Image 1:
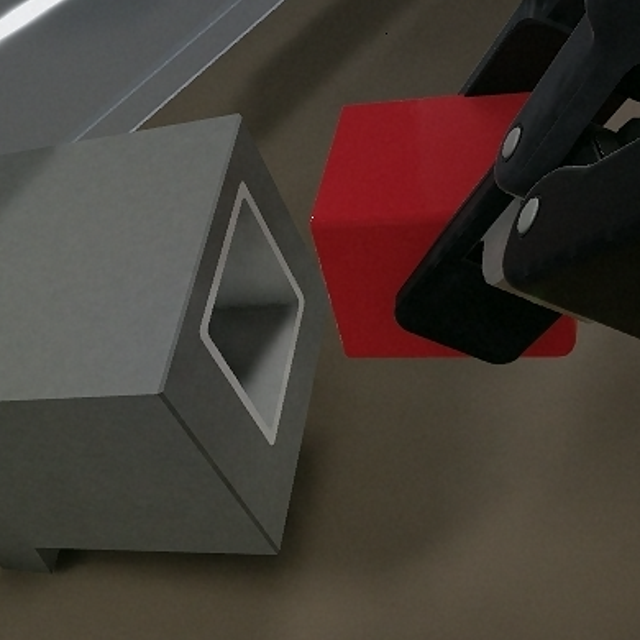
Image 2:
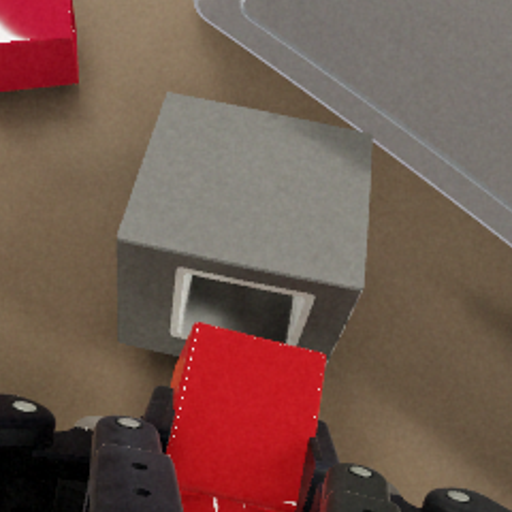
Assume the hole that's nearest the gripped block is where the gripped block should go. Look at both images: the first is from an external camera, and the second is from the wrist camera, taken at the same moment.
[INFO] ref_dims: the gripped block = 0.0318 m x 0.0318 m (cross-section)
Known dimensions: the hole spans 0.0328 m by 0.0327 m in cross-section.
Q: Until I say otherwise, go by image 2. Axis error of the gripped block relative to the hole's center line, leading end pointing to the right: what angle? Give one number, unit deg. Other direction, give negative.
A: 0
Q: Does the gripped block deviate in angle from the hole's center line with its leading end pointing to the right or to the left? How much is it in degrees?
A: 0°
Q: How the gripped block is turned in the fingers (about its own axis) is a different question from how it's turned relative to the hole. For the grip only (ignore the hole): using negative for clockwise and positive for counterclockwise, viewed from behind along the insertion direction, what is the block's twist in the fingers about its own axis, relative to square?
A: -5°
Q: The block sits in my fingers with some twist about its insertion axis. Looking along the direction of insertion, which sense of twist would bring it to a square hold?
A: Counterclockwise
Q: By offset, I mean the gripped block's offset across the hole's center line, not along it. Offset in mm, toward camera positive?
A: 16 mm
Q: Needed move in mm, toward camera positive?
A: -16 mm
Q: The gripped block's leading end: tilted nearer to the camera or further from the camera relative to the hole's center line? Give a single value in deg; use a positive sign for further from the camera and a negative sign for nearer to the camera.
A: -5
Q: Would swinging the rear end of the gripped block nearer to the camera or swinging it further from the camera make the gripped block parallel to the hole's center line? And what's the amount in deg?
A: nearer, 5°
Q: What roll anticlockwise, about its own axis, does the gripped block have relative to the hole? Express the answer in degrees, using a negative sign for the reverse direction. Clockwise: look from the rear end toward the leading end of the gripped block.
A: -7
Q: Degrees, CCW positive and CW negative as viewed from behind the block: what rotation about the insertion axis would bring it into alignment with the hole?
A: 7°
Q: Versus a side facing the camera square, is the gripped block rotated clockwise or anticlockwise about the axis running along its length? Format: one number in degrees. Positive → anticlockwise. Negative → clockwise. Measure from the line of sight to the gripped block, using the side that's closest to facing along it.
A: -9
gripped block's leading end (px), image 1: (344, 232)
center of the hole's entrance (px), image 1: (257, 315)
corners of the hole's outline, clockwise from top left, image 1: (243, 194), (300, 301), (271, 432), (206, 331)
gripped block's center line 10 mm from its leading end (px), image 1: (401, 229)
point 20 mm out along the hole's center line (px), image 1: (357, 307)
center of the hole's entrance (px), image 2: (237, 317)
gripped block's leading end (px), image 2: (246, 361)
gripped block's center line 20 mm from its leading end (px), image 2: (231, 437)
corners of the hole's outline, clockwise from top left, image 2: (184, 273), (306, 298), (284, 355), (177, 333)
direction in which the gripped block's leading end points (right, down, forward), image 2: [0.19, -0.77, 0.61]
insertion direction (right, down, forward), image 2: [0.18, -0.71, 0.68]
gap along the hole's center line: 22 mm
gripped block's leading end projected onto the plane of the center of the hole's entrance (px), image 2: (259, 289)
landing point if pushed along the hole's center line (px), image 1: (230, 245)
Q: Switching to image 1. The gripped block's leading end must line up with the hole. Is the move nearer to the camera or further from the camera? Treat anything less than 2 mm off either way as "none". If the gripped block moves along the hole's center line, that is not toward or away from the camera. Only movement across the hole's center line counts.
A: further
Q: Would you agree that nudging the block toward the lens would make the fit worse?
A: Yes
